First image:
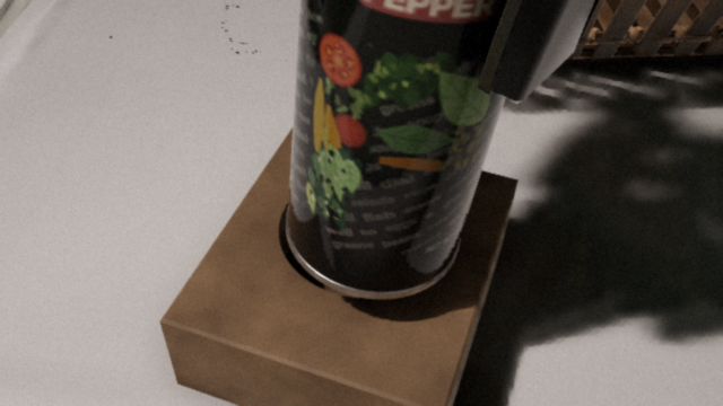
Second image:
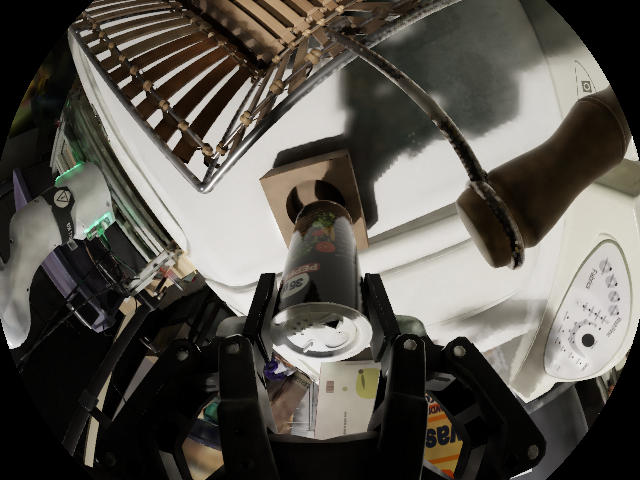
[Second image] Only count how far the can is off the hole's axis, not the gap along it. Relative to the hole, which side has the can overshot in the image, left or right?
Right

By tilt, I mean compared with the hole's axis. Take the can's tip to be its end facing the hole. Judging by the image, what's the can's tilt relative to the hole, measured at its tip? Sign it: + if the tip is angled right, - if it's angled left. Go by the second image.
-4°

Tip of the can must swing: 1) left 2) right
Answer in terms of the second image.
2

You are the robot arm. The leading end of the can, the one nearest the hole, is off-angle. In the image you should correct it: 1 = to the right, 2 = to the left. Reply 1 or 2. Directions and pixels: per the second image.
1

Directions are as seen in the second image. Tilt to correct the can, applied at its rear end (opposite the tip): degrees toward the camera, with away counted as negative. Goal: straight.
-3°

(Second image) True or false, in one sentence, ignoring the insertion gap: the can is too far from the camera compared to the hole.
True, it is too far from the camera.

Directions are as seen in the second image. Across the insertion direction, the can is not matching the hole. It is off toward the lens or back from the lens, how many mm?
Back from the lens, 6.6 mm.

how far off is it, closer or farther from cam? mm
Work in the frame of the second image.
farther, 6.6 mm
